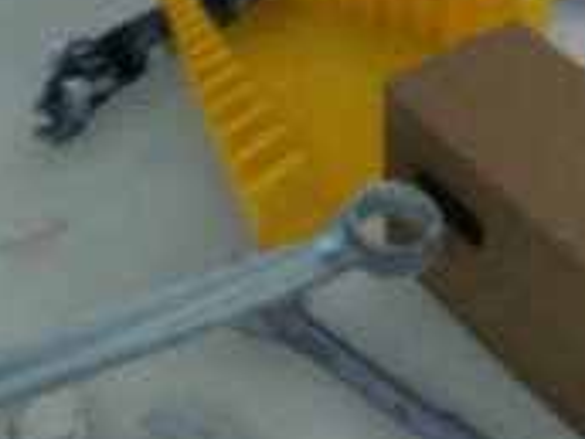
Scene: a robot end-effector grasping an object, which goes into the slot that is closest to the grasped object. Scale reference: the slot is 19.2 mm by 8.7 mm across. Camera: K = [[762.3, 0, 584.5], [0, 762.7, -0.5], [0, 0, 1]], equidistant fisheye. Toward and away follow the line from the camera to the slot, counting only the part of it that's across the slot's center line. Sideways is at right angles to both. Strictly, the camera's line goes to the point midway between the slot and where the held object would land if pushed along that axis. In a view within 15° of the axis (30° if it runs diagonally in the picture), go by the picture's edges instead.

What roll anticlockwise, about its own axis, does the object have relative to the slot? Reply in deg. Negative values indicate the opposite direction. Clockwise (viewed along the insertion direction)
-1
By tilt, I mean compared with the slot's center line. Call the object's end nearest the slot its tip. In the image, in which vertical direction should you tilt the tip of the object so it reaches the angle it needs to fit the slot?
Up
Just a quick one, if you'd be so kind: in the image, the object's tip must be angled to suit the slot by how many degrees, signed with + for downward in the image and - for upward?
-7°
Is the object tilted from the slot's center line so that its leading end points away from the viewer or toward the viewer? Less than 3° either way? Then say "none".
Away
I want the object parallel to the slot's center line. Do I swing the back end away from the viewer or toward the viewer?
Away
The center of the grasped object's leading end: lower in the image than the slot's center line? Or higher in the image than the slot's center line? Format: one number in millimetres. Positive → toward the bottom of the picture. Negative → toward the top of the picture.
-0.5
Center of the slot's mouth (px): (447, 206)
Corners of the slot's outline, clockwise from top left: (415, 159), (484, 225), (481, 254), (415, 190)
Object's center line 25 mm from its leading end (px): (313, 261)
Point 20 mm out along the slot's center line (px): (359, 260)
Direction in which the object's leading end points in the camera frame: [0.68, -0.18, 0.71]
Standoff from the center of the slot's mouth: 3.1 mm
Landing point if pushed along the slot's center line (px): (445, 205)
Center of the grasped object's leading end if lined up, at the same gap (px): (435, 214)
